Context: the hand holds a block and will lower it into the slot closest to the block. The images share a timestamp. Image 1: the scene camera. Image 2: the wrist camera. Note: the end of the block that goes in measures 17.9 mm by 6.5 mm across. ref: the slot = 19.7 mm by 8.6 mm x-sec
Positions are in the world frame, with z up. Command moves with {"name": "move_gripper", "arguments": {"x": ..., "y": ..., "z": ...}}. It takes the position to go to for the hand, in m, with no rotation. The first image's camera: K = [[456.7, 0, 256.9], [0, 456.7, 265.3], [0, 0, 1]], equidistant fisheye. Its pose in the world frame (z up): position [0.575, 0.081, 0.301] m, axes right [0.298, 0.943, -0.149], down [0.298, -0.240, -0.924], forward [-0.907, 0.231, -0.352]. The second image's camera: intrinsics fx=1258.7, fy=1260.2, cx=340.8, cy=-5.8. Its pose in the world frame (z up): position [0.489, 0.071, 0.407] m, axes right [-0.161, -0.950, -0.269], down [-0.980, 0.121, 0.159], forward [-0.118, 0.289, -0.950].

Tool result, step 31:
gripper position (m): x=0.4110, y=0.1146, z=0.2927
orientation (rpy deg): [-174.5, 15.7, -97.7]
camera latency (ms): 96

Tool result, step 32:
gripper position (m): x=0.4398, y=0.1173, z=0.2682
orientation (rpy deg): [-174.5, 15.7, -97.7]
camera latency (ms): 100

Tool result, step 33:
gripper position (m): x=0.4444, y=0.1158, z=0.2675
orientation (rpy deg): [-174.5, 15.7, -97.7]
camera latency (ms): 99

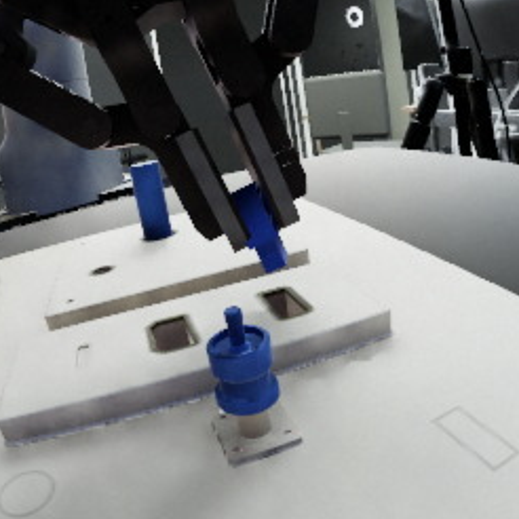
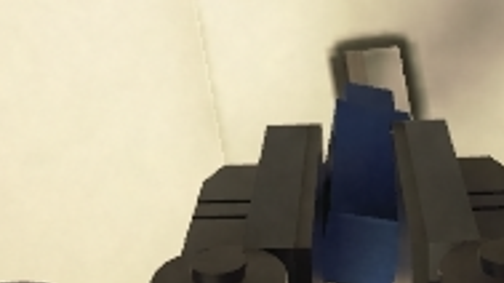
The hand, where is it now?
x=0.4444, y=0.1158, z=0.2675
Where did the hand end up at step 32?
x=0.4398, y=0.1173, z=0.2682
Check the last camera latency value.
99 ms
